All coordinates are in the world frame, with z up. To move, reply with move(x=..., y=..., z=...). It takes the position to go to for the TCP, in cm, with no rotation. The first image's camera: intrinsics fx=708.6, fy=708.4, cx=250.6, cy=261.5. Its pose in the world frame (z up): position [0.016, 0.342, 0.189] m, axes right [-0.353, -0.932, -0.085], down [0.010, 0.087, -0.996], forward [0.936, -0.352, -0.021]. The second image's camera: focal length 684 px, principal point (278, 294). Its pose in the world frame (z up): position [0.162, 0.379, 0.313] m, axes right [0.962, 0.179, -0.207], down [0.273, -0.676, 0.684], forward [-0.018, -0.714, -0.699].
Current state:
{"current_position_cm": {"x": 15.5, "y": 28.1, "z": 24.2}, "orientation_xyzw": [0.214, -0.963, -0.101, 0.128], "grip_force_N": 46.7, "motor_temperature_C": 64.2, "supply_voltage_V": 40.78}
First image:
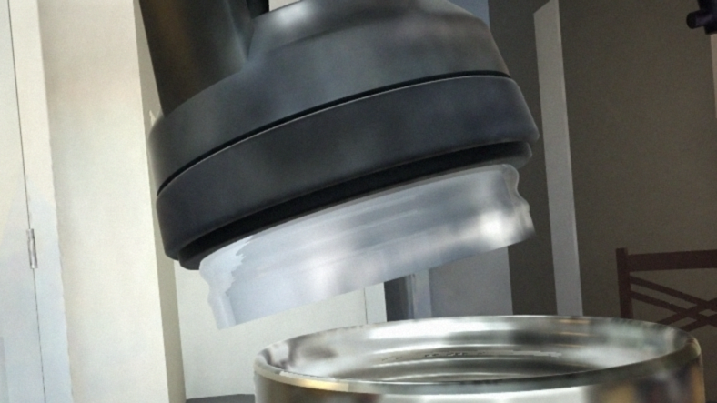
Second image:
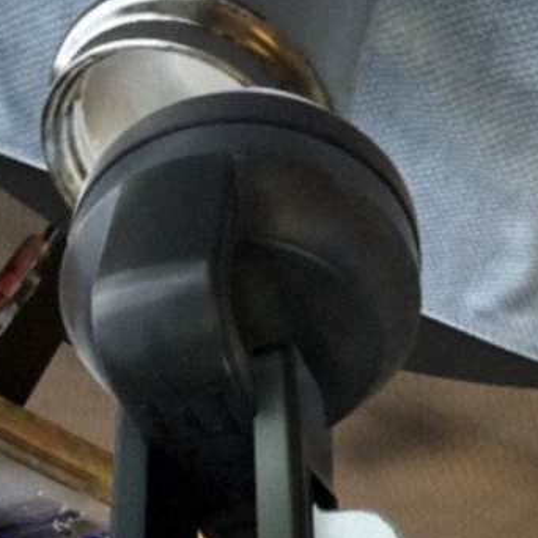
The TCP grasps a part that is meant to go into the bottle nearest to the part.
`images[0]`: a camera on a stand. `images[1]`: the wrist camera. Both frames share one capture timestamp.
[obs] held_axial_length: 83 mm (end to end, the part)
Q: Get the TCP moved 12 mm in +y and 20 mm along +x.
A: move(x=17.5, y=29.3, z=24.2)
